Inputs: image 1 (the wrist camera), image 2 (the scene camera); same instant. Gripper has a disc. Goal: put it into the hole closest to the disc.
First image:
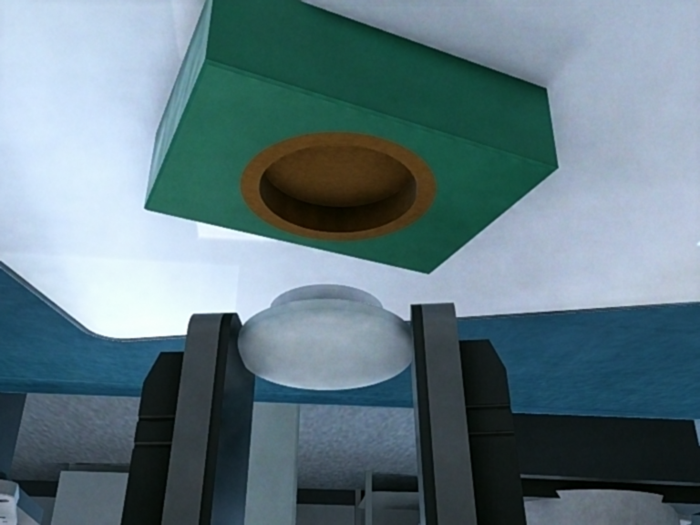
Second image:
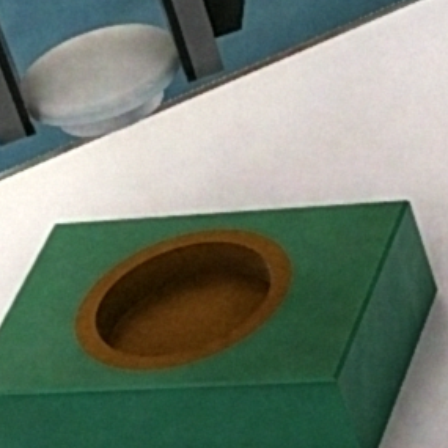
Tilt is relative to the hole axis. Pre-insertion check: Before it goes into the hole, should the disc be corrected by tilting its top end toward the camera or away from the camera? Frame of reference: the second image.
Its top end should be tilted 2.8° toward the camera.
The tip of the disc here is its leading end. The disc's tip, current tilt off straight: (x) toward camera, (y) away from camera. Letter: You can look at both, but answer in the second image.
x
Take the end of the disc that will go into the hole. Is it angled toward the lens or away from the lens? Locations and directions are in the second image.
Toward the lens
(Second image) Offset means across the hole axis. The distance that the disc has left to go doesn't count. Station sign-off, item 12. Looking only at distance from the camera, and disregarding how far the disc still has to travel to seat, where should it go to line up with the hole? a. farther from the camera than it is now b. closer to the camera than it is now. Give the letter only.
b
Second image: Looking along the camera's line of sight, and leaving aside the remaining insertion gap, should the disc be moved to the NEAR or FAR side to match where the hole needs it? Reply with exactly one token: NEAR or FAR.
NEAR
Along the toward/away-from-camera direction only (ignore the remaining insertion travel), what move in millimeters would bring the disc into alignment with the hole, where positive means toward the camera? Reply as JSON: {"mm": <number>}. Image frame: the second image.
{"mm": 14}
